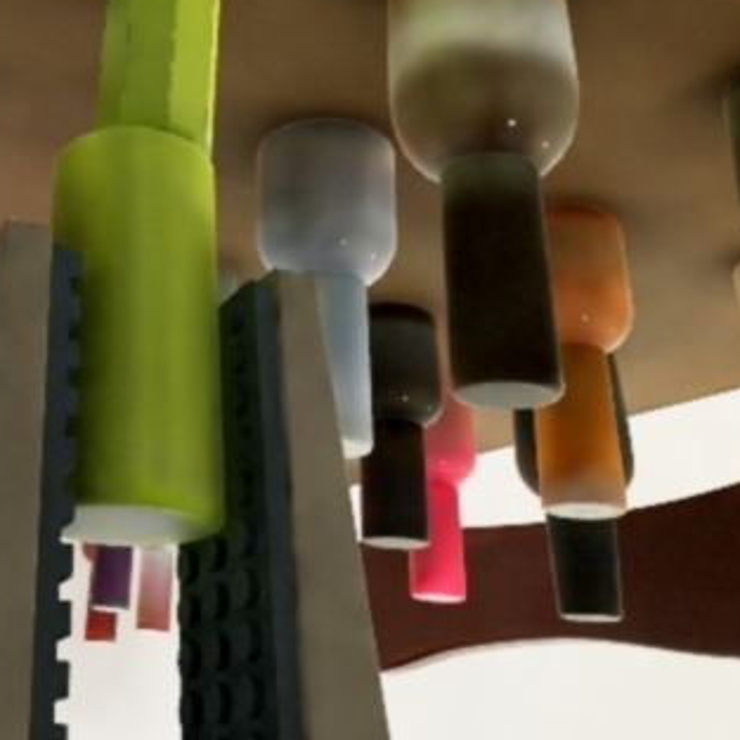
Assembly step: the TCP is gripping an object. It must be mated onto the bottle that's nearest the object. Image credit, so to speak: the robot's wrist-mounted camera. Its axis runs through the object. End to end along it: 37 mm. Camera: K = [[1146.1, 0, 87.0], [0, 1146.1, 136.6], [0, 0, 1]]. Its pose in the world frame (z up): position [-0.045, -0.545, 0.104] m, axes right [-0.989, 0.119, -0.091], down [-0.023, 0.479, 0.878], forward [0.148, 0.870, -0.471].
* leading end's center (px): (133, 165)
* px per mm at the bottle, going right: 9.4
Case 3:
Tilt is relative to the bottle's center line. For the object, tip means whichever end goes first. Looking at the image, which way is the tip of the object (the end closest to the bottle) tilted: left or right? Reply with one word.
left
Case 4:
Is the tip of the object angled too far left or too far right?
Too far left
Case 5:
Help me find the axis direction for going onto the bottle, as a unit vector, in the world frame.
[0.00, 0.00, -1.00]
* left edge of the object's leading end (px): (53, 163)
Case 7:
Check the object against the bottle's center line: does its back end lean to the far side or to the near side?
near side
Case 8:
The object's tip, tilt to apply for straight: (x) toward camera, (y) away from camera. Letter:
x
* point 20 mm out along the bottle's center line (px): (139, 327)
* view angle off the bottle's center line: 62 deg
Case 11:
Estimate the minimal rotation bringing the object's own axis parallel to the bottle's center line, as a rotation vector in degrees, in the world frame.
[-3, 4, 0]
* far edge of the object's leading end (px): (130, 203)
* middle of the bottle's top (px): (152, 148)
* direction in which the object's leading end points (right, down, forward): [0.04, -0.85, 0.52]
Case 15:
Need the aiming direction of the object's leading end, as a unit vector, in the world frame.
[0.06, 0.05, -1.00]
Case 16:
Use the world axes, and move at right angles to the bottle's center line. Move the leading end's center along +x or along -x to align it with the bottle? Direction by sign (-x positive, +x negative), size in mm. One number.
1.7
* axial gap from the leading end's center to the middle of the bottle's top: 3.1 mm
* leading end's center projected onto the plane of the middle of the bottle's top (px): (135, 139)
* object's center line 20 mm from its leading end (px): (129, 347)
